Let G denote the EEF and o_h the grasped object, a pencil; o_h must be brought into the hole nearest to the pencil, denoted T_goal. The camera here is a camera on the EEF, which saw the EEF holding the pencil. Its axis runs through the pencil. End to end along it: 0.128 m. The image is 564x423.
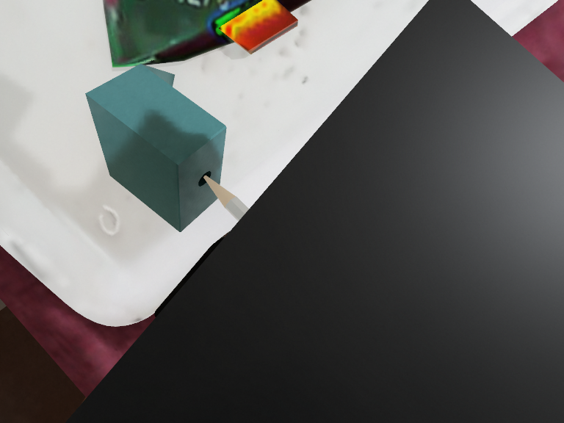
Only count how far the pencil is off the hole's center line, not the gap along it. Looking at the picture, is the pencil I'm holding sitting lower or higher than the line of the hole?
higher

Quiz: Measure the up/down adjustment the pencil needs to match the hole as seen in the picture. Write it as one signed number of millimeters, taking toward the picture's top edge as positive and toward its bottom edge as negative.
-0.7 mm

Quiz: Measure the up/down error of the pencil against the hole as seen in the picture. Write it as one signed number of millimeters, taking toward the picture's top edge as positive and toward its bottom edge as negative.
+0.7 mm

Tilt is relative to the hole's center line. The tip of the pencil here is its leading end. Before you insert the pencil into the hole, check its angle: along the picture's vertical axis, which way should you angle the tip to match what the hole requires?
Down

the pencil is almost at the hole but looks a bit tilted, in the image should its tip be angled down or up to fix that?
its tip should be angled down.

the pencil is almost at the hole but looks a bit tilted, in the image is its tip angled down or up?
its tip is angled up.

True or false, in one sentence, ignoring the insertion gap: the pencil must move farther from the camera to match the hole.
True, it must move farther from the camera.

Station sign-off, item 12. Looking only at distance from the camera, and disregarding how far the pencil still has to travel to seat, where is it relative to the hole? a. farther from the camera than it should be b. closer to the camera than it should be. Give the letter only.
b

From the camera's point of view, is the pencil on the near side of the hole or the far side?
The near side.
